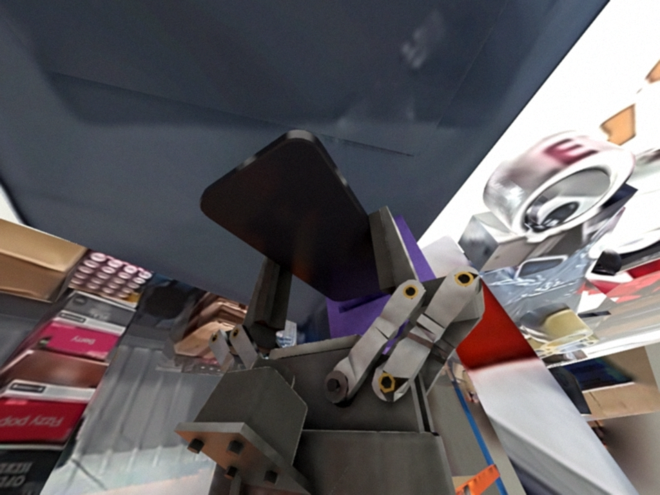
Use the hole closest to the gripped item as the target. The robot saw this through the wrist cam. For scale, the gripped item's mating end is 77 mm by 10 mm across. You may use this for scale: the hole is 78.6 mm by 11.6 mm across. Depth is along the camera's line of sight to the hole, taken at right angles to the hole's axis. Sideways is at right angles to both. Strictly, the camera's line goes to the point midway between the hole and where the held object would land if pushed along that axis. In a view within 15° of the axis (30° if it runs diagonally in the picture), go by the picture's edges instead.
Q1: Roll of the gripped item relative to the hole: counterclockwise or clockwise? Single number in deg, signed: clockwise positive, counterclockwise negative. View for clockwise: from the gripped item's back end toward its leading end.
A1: 7.9

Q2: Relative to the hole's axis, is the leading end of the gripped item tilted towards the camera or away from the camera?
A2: Away

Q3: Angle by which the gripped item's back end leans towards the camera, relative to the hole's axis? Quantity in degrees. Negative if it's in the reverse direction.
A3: 2.3

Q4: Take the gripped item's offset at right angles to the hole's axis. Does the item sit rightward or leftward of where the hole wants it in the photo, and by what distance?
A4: Rightward, 2 mm

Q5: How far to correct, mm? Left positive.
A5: 2 mm
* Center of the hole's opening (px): (371, 295)
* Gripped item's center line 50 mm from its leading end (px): (346, 268)
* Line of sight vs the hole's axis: 32.0°
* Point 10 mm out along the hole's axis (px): (367, 291)
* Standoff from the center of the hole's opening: 9 mm
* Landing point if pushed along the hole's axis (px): (372, 294)
